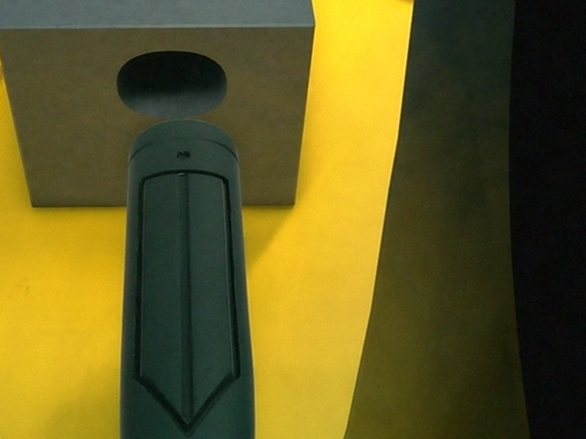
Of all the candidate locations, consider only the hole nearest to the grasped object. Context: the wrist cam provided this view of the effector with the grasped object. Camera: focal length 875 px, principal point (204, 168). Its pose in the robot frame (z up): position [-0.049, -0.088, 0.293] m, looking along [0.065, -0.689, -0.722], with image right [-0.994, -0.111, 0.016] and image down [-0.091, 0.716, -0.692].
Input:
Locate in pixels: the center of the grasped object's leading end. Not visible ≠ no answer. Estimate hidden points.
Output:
(183, 150)

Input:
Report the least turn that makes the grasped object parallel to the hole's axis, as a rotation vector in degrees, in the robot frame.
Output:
[-9, -1, 0]

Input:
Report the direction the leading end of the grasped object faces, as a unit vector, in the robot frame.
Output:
[0.13, -0.98, -0.15]

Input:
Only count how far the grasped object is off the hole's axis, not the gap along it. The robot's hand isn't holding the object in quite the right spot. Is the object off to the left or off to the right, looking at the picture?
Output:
It's off to the right.

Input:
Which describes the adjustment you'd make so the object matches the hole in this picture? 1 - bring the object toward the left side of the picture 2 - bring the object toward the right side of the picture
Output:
1

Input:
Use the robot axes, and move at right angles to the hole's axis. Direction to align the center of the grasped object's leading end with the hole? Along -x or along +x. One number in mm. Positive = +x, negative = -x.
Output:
2

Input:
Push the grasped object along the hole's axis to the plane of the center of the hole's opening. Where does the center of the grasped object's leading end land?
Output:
(184, 70)

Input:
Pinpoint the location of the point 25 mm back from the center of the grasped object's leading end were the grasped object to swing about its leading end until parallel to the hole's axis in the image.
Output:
(183, 266)

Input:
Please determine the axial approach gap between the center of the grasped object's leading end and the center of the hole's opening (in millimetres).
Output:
21

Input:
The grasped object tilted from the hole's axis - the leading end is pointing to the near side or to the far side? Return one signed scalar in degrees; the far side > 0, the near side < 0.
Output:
9

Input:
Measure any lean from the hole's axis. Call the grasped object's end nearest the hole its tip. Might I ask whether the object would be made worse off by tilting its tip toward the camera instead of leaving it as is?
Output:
No

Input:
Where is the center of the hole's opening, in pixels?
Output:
(172, 85)

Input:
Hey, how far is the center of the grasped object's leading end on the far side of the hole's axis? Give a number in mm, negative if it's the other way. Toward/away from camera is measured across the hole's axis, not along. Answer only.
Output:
-4
